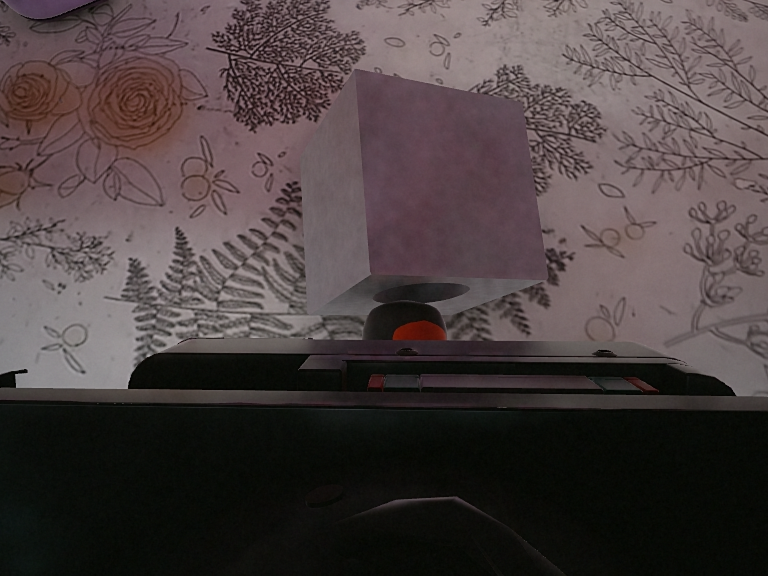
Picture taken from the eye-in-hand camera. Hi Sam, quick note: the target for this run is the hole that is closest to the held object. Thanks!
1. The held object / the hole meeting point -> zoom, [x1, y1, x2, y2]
[320, 210, 550, 440]
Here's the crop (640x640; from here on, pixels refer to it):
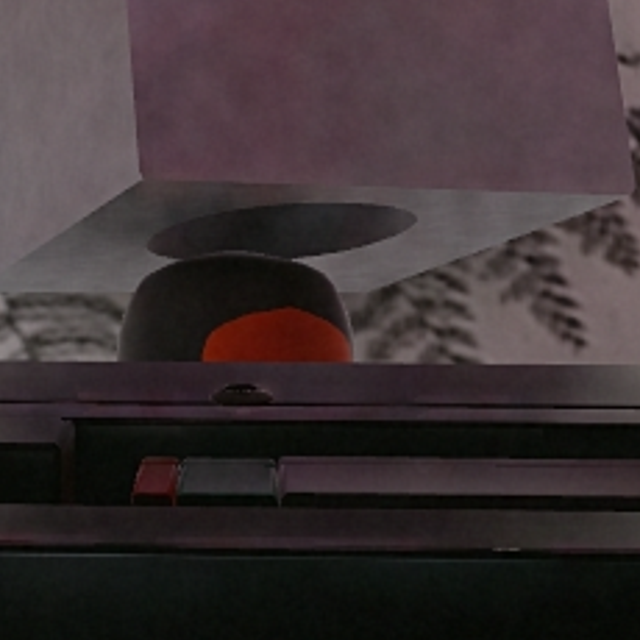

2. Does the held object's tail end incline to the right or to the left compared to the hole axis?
Left

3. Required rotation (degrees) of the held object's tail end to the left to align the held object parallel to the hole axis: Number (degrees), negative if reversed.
-4

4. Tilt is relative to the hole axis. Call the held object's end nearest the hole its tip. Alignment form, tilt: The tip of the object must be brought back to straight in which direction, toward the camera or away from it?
The tip must be brought back 2° toward the camera.

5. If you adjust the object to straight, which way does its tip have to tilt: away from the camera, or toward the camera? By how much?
Toward the camera, 2 degrees
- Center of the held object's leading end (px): (233, 258)
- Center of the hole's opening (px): (280, 234)
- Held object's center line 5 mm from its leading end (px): (233, 309)
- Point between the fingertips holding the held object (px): (237, 577)
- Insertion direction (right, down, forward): [-0.08, -0.97, 0.22]
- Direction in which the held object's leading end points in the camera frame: [0.00, -0.97, 0.25]
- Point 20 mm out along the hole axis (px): (299, 438)
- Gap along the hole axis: 2.5 mm
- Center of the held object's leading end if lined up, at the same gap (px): (282, 259)
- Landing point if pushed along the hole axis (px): (231, 233)
